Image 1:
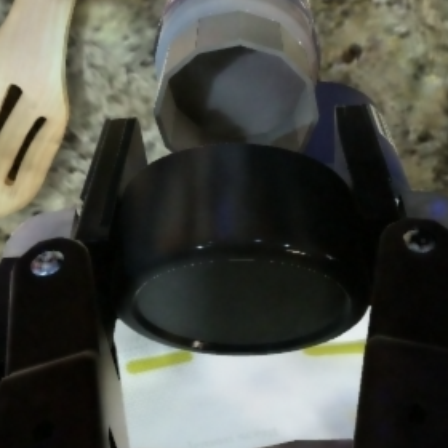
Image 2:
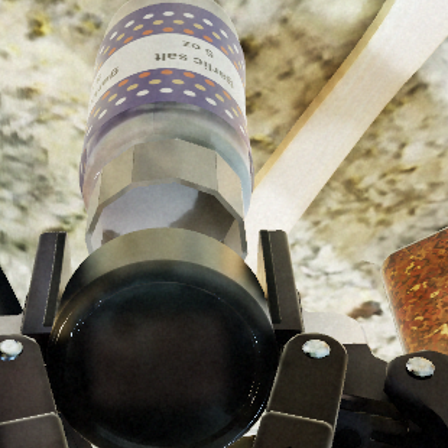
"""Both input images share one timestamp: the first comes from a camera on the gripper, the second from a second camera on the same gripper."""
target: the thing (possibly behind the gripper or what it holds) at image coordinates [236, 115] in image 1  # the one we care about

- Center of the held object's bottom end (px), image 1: (237, 208)
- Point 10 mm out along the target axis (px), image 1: (236, 139)
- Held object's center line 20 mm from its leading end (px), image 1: (240, 306)
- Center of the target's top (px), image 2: (167, 246)
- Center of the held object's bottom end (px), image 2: (165, 324)
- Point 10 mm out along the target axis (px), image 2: (166, 272)
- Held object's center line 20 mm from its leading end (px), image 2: (164, 368)
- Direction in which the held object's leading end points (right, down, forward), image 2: [0.00, -0.40, 0.92]
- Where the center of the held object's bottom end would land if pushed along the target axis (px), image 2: (167, 238)
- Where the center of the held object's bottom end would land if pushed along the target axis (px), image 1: (236, 123)
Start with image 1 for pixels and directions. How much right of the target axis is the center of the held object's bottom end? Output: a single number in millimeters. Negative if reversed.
0.1
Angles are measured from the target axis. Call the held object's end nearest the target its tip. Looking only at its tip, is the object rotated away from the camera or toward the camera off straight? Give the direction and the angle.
Toward the camera, 16.7°
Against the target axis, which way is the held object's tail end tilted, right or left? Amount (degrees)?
Right, 1.1 degrees
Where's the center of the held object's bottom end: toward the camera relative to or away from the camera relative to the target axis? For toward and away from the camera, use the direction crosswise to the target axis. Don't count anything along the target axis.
Away
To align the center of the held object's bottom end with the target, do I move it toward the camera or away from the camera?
Toward
